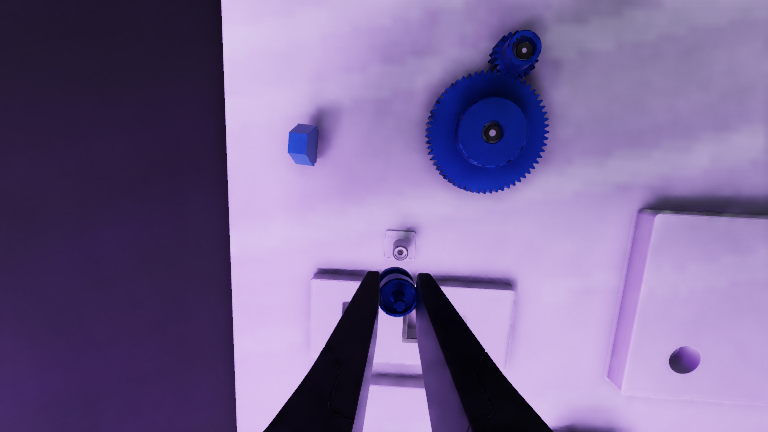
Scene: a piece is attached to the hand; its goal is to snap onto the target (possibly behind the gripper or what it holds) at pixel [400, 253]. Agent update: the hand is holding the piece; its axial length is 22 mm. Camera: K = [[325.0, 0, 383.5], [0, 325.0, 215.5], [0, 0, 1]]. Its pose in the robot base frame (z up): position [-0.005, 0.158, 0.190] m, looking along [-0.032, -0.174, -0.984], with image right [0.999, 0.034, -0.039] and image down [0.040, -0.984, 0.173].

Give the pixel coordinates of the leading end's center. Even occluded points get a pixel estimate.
(394, 284)
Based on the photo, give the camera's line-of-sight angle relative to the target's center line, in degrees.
17°
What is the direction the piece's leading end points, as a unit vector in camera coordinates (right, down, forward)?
[-0.04, -0.09, 1.00]
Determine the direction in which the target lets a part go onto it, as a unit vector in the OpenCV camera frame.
[0.04, -0.17, 0.98]
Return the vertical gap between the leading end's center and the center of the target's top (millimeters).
50 mm
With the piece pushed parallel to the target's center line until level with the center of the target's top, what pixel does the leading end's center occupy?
(395, 249)
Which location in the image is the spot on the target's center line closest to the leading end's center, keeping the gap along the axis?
(401, 290)
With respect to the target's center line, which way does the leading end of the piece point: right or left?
left
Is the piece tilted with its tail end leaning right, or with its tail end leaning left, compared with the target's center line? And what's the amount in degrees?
right, 5°
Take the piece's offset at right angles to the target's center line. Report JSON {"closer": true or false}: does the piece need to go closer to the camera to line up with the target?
{"closer": false}
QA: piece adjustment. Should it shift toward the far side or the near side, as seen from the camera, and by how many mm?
Far side, 2 mm
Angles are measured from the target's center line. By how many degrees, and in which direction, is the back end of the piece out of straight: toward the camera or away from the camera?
5°, toward the camera
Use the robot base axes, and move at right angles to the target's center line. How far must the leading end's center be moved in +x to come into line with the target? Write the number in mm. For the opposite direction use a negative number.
3
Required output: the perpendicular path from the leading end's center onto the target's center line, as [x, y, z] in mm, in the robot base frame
[2.8, -2.3, 0.0]
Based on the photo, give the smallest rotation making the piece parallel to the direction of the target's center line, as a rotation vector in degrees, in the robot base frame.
[5, -4, 0]
